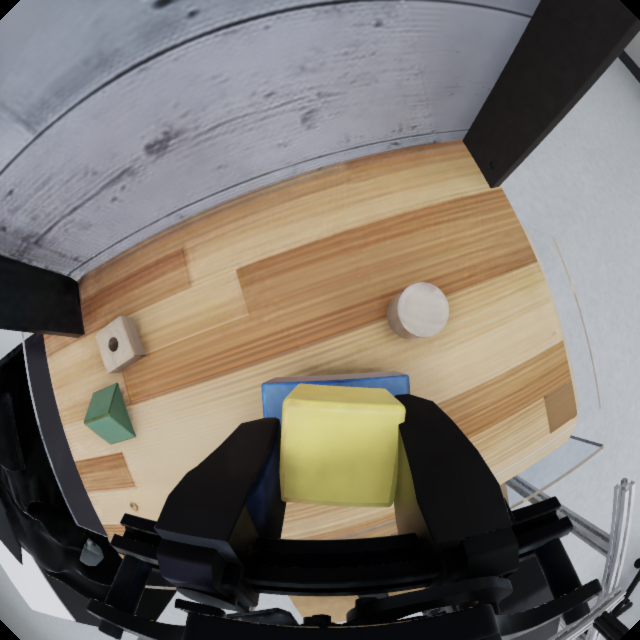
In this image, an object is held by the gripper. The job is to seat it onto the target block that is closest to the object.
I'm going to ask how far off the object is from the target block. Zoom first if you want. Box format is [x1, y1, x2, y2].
[220, 320, 460, 560]
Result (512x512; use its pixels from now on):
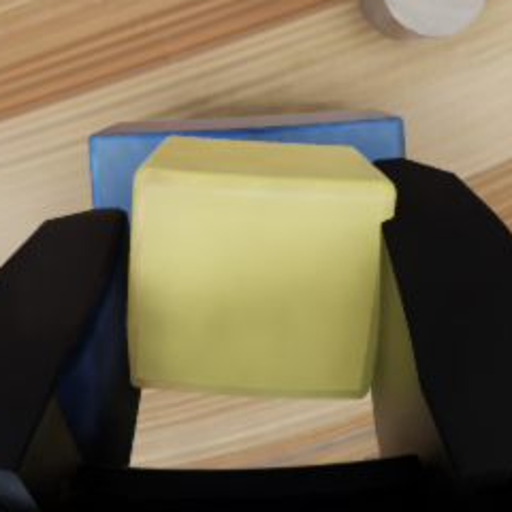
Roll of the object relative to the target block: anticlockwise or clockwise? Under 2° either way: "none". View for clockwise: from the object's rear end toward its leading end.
Clockwise
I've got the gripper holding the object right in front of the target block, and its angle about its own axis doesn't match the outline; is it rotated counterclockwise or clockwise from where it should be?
It's rotated 7° clockwise from where it should be.
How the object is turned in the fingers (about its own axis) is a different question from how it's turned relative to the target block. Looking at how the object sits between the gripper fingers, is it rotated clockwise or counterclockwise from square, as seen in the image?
Clockwise
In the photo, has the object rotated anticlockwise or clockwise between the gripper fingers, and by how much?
It has rotated 7° clockwise between the fingers.
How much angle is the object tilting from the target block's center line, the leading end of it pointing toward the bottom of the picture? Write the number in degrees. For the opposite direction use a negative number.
-1
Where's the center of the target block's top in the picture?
[250, 203]
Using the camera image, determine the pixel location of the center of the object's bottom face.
[254, 229]
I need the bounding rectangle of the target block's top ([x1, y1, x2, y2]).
[85, 115, 409, 278]
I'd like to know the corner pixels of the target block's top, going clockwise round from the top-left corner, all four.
[85, 134], [405, 115], [409, 260], [96, 278]
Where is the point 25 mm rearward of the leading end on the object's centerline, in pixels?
[256, 283]
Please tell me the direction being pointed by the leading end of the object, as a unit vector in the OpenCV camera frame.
[0.05, 0.08, 1.00]
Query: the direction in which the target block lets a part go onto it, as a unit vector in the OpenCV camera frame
[0.04, 0.10, 0.99]
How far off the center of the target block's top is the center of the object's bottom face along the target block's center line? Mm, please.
Unclear when looking along the axis: about 10 to 24 mm. A look from the side would help.
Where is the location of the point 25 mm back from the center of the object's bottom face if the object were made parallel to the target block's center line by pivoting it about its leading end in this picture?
[259, 280]
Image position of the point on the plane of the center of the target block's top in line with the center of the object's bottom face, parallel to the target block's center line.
[252, 204]
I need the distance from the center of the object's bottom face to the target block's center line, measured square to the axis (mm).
0.6 mm
